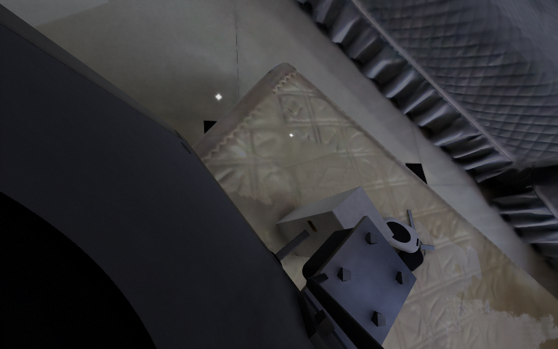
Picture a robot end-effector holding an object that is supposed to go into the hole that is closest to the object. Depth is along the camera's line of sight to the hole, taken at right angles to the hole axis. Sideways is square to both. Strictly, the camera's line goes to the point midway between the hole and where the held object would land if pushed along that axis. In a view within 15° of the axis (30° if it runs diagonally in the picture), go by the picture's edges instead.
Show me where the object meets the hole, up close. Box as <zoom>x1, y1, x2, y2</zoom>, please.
<zoom>260, 170, 360, 270</zoom>
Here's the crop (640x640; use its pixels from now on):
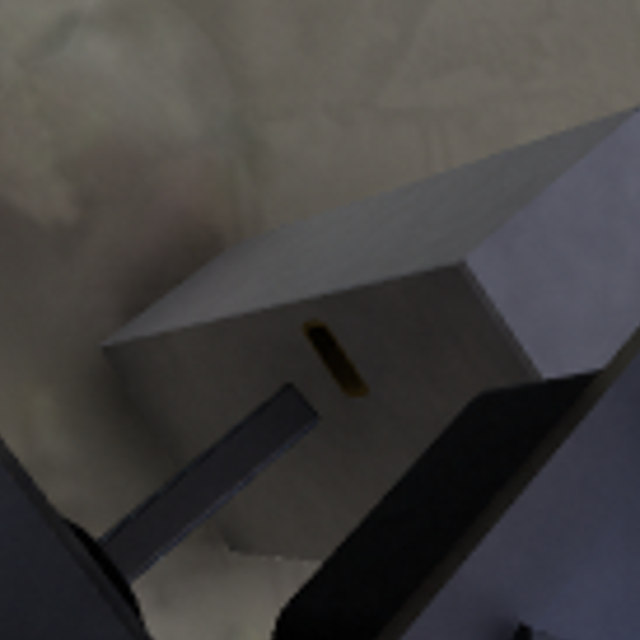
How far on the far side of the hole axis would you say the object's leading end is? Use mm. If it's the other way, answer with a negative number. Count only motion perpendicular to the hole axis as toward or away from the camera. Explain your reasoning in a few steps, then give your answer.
Leading end at [305, 400], hole at [334, 358]
Gap along the axis ≈ 5.0 mm
Pushed straight in, it lands at [333, 376]
Its miss has a component of 12.3 px further from the camera
Scale that way ≈ 3.58 px/mm
Offset = 12.3 / 3.58 = 3.4 mm
Answer: 3.4
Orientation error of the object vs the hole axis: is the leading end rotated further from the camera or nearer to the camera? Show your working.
Leading end at [305, 400]
20 mm back along its center line: [179, 507]
If it were straight, that would be at [182, 504]
The difference has a component of 4.5 px further from the camera
At about 2.71 px/mm, that's 4.5 / 2.71 = 1.7 mm
Its rear end leans asin(1.7 / 20) = 5° that way, so its leading end points nearer to the camera
Answer: nearer
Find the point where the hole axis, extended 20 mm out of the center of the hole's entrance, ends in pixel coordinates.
[213, 460]
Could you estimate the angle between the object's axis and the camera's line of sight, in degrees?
71°
